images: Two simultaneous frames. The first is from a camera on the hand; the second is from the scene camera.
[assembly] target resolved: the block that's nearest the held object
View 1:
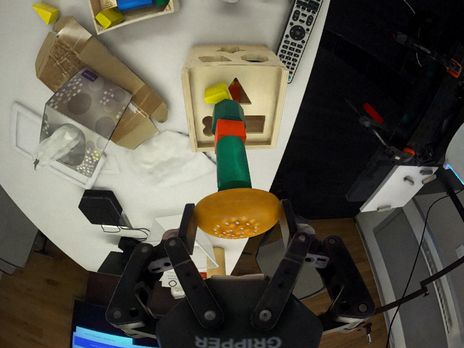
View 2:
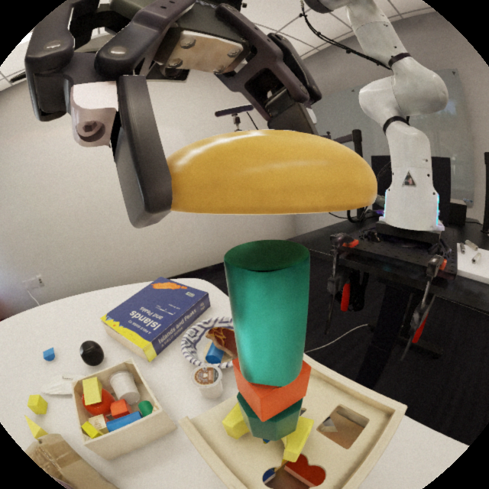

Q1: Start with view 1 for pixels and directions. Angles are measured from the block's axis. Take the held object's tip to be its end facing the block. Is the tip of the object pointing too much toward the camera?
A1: Yes
